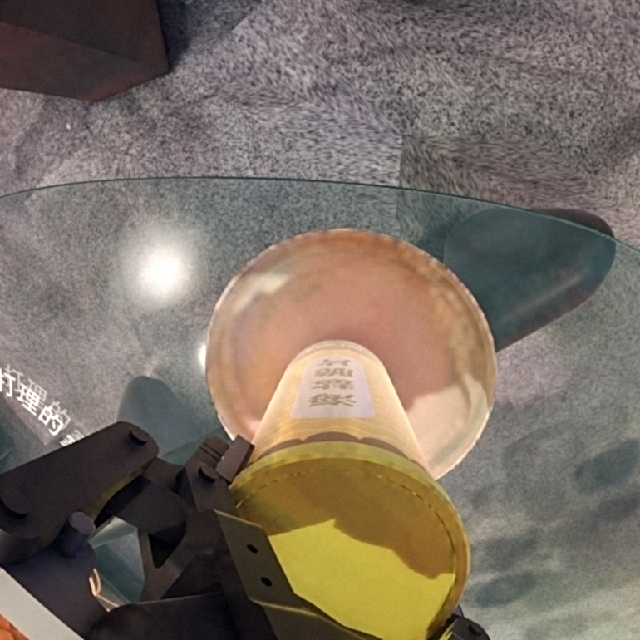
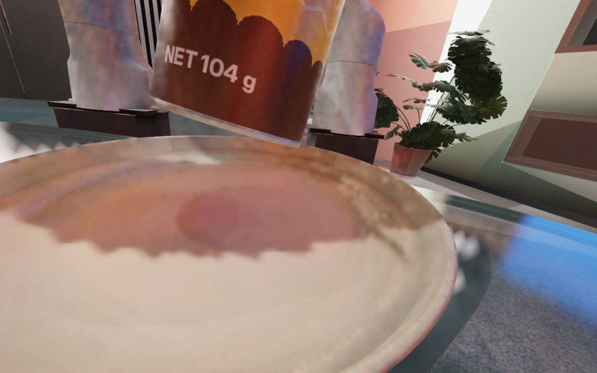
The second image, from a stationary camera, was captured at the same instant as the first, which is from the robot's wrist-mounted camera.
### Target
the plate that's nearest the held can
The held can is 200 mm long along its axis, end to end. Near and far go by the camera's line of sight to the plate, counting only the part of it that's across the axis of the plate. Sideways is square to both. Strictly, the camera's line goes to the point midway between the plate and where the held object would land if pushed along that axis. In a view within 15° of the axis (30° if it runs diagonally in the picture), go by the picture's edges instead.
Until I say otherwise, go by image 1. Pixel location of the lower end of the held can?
[335, 394]

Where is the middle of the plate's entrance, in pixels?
[344, 379]

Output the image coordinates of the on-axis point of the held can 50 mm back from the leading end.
[335, 417]

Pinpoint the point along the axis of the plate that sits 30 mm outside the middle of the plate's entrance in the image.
[336, 398]

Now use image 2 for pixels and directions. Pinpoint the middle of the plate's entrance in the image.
[236, 172]

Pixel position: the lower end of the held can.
[232, 126]

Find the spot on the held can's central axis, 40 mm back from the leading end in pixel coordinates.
[253, 36]

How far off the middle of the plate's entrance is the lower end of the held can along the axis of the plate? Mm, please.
24 mm

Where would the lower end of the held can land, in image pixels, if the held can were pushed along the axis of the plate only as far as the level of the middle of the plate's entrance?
[232, 172]

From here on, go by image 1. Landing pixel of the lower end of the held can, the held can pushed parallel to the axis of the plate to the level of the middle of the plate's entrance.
[342, 379]

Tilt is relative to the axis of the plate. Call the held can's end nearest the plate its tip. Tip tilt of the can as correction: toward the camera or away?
As correction, the tip should be tilted 13° toward the camera.

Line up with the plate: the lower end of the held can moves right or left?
Right

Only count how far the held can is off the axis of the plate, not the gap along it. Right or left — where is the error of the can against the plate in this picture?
Left

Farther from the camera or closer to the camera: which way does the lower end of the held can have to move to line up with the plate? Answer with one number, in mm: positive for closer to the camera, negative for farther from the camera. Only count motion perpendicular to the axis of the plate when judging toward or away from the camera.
+1

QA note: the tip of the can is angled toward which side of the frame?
Left

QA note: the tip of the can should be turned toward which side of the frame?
Right

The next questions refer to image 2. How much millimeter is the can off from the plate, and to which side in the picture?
2 mm to the left

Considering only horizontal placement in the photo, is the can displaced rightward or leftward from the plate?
It's displaced leftward.
